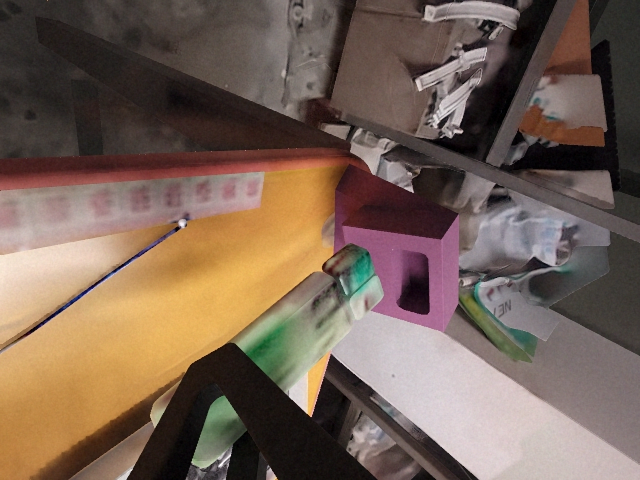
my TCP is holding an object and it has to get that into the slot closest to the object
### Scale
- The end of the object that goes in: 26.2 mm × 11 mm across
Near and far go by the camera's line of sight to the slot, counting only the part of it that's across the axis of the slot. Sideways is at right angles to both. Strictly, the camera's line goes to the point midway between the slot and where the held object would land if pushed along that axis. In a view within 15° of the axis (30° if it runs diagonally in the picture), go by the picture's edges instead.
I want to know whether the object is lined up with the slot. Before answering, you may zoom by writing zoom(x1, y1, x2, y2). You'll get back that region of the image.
zoom(120, 90, 510, 480)
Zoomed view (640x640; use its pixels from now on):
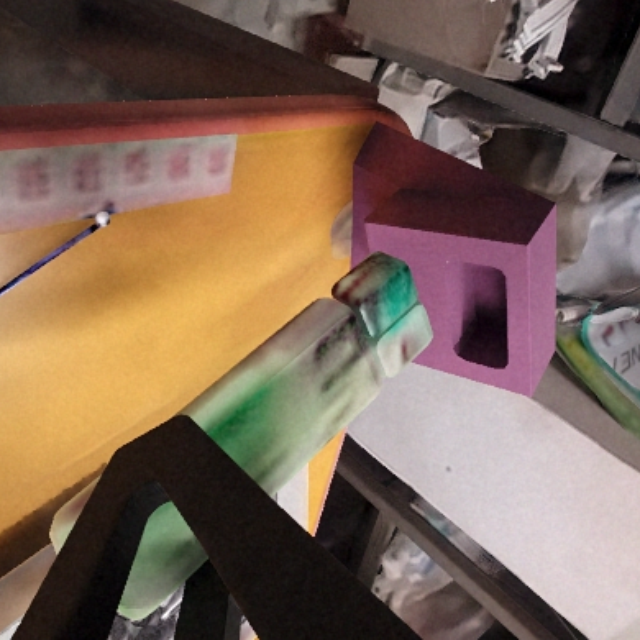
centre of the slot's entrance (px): (477, 316)
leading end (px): (410, 293)
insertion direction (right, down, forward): [0.56, -0.48, 0.67]
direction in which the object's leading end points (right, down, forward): [0.73, -0.57, 0.38]
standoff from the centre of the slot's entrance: 10.5 mm
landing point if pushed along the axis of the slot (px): (430, 270)
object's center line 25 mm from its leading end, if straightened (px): (353, 359)
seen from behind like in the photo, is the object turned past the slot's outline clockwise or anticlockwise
anticlockwise
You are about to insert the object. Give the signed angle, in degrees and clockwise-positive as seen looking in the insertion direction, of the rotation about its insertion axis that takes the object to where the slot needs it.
+2°
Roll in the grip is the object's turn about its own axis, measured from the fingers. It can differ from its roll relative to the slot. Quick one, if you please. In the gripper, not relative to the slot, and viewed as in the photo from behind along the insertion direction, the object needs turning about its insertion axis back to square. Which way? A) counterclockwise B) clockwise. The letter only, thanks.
A
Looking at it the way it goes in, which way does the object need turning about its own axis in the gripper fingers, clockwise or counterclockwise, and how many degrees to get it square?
3° counterclockwise
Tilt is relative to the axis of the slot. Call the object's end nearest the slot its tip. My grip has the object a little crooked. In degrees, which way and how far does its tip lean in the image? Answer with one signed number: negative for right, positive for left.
-8°
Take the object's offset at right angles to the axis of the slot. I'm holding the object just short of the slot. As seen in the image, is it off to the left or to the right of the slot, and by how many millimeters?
To the left, 15.5 mm
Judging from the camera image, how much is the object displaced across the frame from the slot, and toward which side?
15.5 mm toward the left
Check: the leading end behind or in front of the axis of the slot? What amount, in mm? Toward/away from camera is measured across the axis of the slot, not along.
3.1 mm in front
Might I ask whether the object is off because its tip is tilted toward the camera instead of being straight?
Yes
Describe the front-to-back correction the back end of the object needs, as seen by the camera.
Leaning toward the camera
